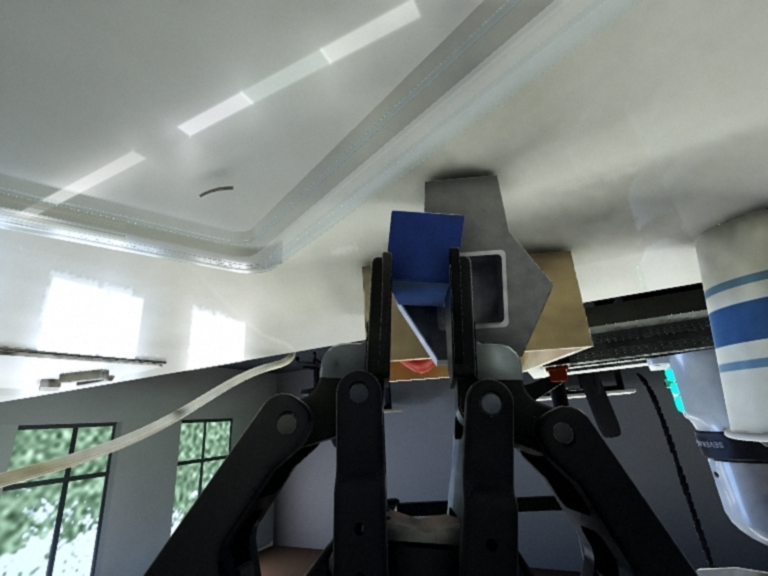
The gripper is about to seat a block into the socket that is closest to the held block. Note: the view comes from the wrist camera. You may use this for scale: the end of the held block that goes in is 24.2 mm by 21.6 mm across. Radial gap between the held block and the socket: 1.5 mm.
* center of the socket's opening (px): [472, 289]
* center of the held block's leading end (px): [424, 276]
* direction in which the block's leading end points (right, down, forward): [0.10, 0.32, 0.94]
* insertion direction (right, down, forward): [0.12, 0.31, 0.94]
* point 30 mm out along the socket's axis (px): [481, 258]
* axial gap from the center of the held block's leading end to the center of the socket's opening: 2.5 mm
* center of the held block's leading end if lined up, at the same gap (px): [472, 287]
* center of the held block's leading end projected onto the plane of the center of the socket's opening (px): [424, 278]
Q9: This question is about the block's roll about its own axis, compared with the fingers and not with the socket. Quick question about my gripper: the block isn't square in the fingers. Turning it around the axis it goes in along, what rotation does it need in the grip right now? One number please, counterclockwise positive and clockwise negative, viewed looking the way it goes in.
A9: 2°
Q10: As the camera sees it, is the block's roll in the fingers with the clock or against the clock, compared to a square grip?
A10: with the clock
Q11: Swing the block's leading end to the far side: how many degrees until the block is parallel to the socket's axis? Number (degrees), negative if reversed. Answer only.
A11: 0
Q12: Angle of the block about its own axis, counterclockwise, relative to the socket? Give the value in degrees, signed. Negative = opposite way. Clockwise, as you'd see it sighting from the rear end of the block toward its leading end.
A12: -6
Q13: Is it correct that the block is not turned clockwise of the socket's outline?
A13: No
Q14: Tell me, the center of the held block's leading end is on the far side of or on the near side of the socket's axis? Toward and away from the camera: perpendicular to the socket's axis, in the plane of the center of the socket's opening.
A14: far side
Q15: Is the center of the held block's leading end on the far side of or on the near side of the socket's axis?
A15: far side
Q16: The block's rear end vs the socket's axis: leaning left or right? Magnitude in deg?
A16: right, 1°
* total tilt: 1°
